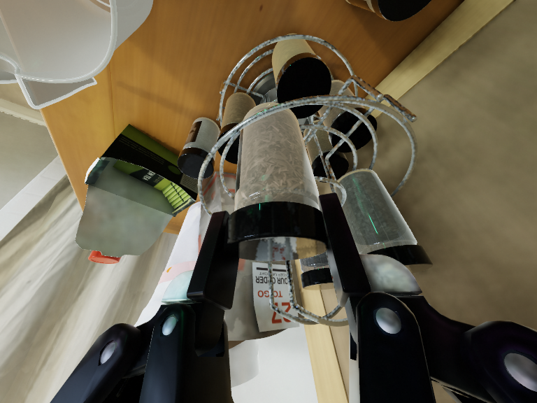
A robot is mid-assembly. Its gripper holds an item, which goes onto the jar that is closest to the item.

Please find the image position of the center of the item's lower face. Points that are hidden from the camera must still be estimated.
(275, 224)
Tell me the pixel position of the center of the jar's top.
(278, 217)
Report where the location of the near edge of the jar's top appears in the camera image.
(276, 190)
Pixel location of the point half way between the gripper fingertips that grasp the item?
(274, 213)
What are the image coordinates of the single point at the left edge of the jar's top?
(235, 221)
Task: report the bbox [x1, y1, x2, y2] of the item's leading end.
[226, 200, 325, 238]
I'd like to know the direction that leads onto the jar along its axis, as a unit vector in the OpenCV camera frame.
[-0.05, -0.81, 0.58]
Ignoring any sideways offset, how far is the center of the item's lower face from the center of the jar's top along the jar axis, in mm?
3.5 mm
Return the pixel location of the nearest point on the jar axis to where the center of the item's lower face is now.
(278, 224)
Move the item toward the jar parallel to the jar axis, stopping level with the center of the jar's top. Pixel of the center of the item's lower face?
(274, 218)
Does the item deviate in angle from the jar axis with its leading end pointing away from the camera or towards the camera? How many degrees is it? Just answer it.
5.6° towards
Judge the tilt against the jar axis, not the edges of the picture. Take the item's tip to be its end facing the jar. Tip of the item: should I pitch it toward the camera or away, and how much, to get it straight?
Away, 5.6°
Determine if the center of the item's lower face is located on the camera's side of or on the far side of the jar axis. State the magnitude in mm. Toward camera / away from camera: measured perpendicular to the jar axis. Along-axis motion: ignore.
0.1 mm to the far side
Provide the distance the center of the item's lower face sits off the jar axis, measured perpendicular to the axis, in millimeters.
1.7
